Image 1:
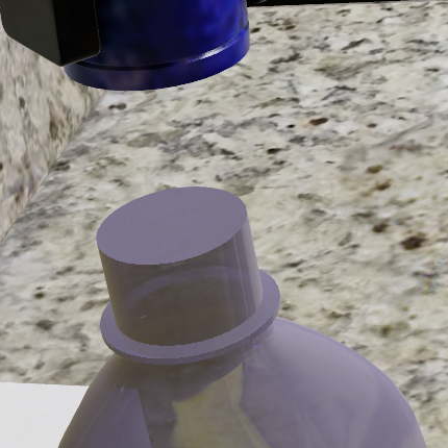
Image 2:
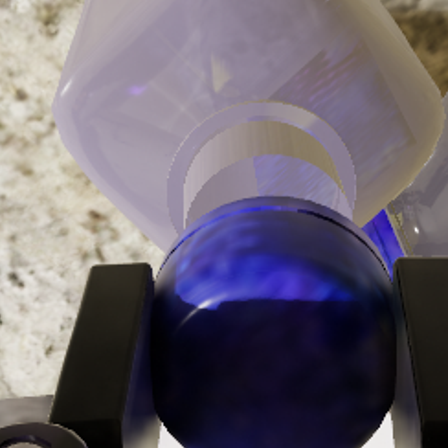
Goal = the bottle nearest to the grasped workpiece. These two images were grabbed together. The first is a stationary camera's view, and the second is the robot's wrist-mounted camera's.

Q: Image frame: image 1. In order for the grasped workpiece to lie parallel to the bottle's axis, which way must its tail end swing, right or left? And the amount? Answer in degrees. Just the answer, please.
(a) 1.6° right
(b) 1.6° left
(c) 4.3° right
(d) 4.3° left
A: d
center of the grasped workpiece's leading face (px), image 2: (272, 305)
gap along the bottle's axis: 33.1 mm
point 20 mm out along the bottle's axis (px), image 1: (147, 120)
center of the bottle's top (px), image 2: (268, 234)
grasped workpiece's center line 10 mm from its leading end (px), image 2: (271, 345)
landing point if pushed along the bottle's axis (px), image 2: (255, 204)
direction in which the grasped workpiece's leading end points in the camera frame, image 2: [0.09, -0.50, 0.86]
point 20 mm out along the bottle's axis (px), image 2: (279, 293)
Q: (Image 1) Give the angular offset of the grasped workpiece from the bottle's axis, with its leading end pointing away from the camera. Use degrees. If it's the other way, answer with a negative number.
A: -3.4
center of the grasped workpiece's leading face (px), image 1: (156, 53)
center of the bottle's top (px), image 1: (171, 224)
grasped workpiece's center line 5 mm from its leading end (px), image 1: (152, 25)
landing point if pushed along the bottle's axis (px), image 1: (195, 229)
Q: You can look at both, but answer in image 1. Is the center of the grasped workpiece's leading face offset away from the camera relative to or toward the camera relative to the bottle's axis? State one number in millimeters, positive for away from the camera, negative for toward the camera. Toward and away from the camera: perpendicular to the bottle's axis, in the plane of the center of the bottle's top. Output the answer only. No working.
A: -3.9
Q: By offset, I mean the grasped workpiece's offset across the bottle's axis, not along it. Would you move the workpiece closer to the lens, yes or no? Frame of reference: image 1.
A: No
